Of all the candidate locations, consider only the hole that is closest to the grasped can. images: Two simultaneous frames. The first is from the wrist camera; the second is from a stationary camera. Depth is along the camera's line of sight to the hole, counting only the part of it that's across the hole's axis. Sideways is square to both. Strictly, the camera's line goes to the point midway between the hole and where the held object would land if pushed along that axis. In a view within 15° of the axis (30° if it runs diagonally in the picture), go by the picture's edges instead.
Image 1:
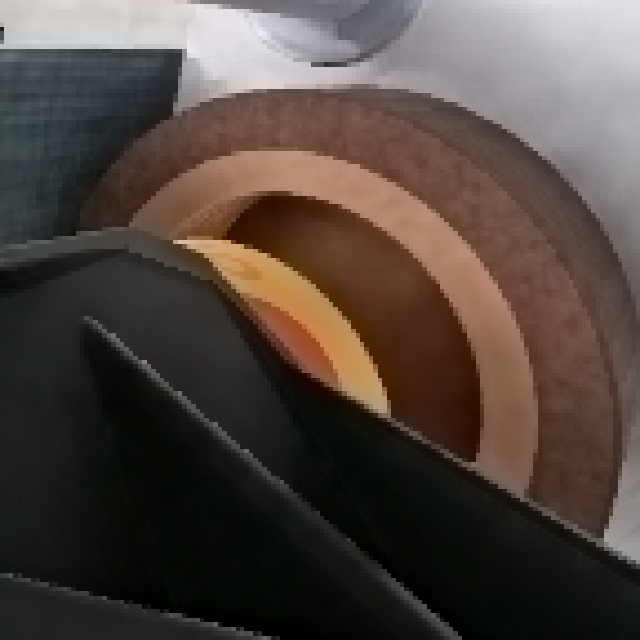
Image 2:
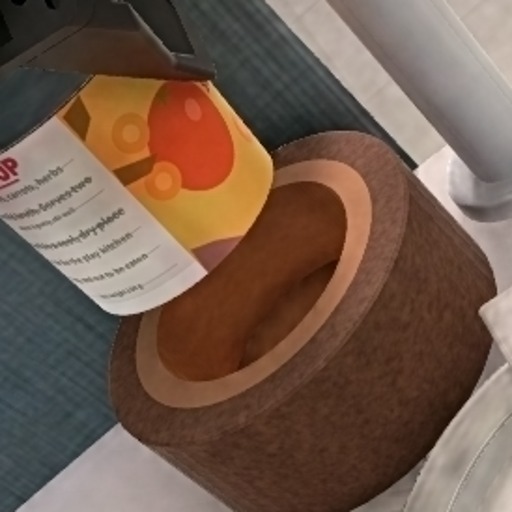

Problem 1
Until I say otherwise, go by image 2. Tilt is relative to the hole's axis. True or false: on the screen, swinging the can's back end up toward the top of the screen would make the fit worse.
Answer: True
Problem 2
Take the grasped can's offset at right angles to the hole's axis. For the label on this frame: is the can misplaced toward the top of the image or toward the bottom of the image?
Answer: Bottom
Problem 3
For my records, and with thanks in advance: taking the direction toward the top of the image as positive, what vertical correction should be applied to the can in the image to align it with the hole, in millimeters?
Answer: +1.8 mm
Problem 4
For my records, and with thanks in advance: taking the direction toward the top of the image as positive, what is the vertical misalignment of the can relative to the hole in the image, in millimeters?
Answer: -1.8 mm
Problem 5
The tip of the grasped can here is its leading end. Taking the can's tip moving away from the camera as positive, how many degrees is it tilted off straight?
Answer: -2°
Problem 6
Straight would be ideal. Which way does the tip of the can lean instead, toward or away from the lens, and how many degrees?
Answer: Toward the lens, 2°
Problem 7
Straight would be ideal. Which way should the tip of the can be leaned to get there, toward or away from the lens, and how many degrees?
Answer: Away from the lens, 2°
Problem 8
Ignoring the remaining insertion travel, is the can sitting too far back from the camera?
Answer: Yes.
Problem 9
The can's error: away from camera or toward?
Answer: Away from the camera.
